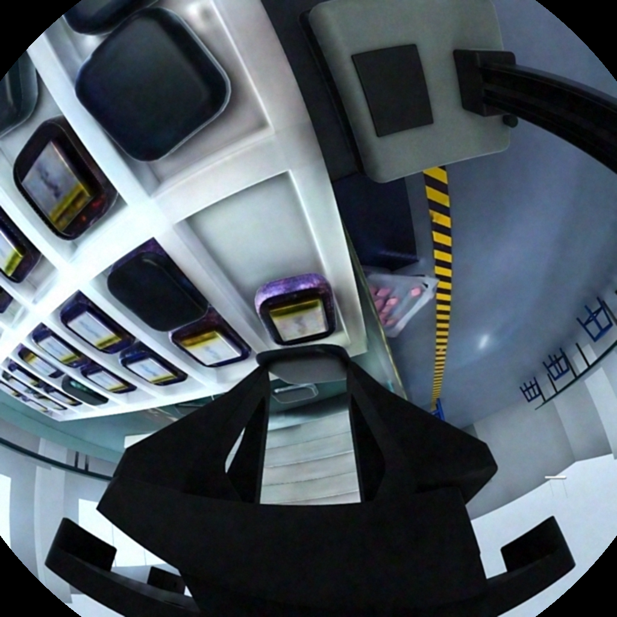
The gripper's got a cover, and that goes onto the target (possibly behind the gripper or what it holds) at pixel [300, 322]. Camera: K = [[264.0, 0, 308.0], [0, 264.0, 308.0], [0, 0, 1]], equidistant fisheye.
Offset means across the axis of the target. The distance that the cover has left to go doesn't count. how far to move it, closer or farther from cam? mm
farther, 3 mm
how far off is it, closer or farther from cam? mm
closer, 3 mm
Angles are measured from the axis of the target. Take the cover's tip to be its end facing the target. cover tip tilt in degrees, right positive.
8
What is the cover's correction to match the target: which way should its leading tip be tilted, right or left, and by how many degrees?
Left, 8 degrees
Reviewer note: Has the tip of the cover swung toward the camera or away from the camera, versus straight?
The tip has swung 10° toward the camera.
